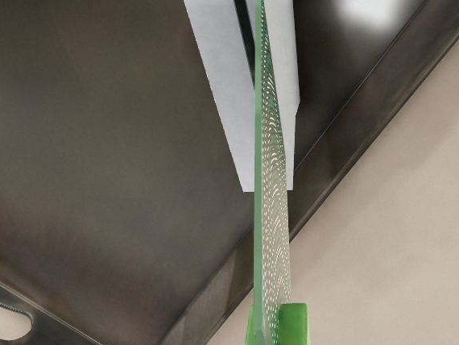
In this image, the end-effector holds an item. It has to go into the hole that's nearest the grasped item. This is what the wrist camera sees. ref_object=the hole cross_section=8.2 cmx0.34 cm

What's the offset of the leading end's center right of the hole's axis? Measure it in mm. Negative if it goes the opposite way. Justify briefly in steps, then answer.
Leading end at [272, 78], hole at [254, 68]
Gap along the axis ≈ 5.0 mm
Pushed straight in, it lands at [273, 68]
Its miss has a component of 18.3 px right
Scale that way ≈ 2.73 px/mm
Offset = 18.3 / 2.73 = 6.7 mm
Answer: +6.7

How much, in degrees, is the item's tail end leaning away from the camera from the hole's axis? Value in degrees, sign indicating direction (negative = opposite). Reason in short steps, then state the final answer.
If it were straight, the item would be seen about 44° from end-on
It's seen about 39° from end-on
Its tail end leans 44 - 39 = 5° towards the camera, so its leading end points away from the camera
Answer: -5

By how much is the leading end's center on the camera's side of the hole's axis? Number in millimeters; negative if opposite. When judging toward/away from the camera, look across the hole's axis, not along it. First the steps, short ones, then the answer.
Leading end at [272, 78], hole at [254, 68]
Gap along the axis ≈ 5.0 mm
Pushed straight in, it lands at [273, 68]
Its miss has a component of 1.2 px towards the camera
Scale that way ≈ 2.04 px/mm
Offset = 1.2 / 2.04 = 0.6 mm
Answer: +0.6

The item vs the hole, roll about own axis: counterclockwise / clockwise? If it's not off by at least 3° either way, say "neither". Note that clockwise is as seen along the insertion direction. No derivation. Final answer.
neither

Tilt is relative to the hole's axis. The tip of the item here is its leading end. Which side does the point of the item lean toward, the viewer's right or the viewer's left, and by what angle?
The viewer's left, 3°

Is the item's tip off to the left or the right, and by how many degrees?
The left, 3°

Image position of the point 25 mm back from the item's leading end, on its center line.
[273, 126]

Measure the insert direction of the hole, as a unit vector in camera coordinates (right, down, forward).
[0.08, -0.81, 0.58]

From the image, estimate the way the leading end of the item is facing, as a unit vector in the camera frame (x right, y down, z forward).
[0.02, -0.76, 0.64]

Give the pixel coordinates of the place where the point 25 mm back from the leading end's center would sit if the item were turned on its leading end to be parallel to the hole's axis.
[268, 130]

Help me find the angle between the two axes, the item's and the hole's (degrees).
6
